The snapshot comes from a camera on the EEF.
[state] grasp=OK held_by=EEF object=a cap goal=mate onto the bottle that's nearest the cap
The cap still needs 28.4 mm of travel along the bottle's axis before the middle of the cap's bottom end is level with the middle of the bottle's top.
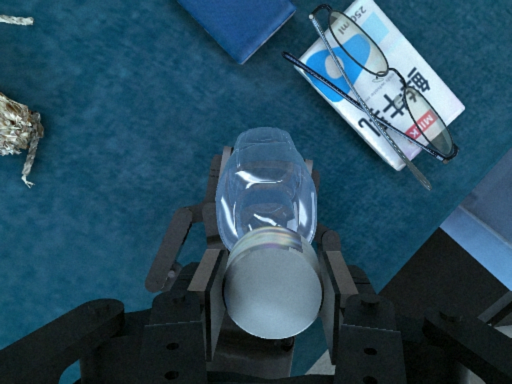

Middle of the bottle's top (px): (267, 232)
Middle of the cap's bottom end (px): (273, 270)
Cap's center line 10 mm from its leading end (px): (273, 283)
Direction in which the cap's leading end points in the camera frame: [0.04, -0.27, 0.96]
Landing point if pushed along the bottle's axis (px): (271, 240)
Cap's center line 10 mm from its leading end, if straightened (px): (273, 283)

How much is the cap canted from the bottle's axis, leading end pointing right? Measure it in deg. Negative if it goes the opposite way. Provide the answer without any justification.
1

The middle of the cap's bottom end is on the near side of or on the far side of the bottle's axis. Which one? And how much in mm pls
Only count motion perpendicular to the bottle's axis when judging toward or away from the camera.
4 mm to the far side

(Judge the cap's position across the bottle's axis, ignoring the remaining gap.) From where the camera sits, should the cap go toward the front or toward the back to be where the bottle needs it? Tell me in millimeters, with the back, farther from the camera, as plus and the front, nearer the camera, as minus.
-4 mm
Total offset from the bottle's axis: 4 mm
